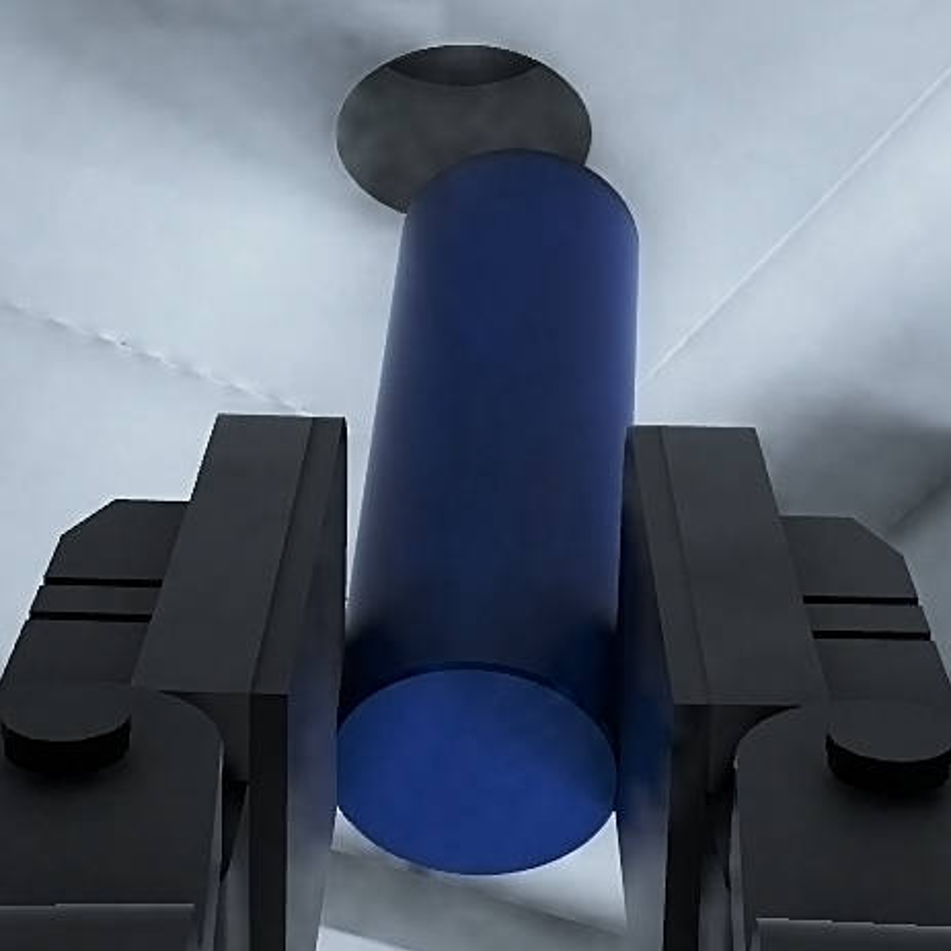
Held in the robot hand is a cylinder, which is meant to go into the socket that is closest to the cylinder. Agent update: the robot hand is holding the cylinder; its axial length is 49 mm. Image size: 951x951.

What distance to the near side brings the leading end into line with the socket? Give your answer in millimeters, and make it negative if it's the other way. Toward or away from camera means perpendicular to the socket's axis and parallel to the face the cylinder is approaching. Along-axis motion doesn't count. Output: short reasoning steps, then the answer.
Leading end at (520, 243), socket at (463, 138)
Gap along the axis ≈ 4.9 mm
Pushed straight in, it lands at (518, 190)
Its miss has a component of 53.6 px to the far side
Scale that way ≈ 10.33 px/mm
Offset = 53.6 / 10.33 = 5.2 mm
=> 5.2
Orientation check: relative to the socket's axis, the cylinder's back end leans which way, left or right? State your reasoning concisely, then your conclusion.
Leading end at (520, 243)
30 mm back along its center line: (494, 539)
If it were straight, that would be at (531, 610)
The difference has a component of 36.4 px left
At about 16.84 px/mm, that's 36.4 / 16.84 = 2.2 mm
Its back end leans asin(2.2 / 30) = 4° that way, so its leading end points right
=> left
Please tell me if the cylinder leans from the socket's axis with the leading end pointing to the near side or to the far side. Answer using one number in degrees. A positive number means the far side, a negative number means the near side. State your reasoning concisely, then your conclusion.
Leading end at (520, 243)
30 mm back along its center line: (494, 539)
If it were straight, that would be at (531, 610)
The difference has a component of 61.8 px to the near side
At about 10.05 px/mm, that's 61.8 / 10.05 = 6.1 mm
Its back end leans asin(6.1 / 30) = 12° that way, so its leading end points to the far side
=> 12
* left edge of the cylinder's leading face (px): (401, 241)
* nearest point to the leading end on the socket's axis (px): (464, 191)
